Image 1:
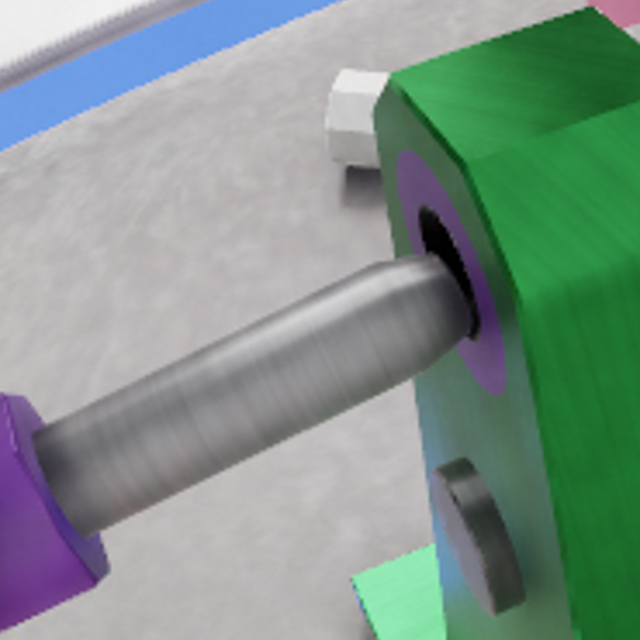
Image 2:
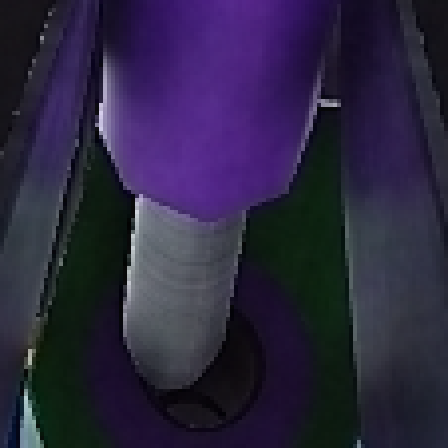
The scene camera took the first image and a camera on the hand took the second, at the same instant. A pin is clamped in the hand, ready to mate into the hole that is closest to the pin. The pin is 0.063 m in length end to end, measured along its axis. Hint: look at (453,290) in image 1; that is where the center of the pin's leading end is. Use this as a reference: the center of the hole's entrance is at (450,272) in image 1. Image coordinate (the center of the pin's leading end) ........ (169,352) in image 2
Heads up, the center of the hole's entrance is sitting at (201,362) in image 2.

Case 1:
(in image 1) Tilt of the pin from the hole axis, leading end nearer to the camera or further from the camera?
Nearer
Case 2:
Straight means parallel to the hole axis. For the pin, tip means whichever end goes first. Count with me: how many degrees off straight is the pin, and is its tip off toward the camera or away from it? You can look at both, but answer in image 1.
2.0 degrees, toward the camera.
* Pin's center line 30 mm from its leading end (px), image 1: (47,491)
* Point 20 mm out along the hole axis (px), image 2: (224,232)
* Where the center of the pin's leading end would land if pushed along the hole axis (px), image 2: (169,357)
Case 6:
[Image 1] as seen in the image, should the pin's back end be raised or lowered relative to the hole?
it should be raised.
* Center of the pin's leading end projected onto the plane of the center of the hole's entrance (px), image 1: (464,286)
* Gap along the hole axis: 0.8 mm
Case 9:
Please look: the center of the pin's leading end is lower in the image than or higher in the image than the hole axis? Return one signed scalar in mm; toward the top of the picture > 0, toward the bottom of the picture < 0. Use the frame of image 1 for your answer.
-1.2
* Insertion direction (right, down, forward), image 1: [0.92, -0.38, 0.01]
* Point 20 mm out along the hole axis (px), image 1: (178,384)
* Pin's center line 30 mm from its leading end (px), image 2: (205,114)
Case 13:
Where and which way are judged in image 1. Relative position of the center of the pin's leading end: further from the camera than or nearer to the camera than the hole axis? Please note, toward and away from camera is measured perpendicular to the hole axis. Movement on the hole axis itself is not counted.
Nearer
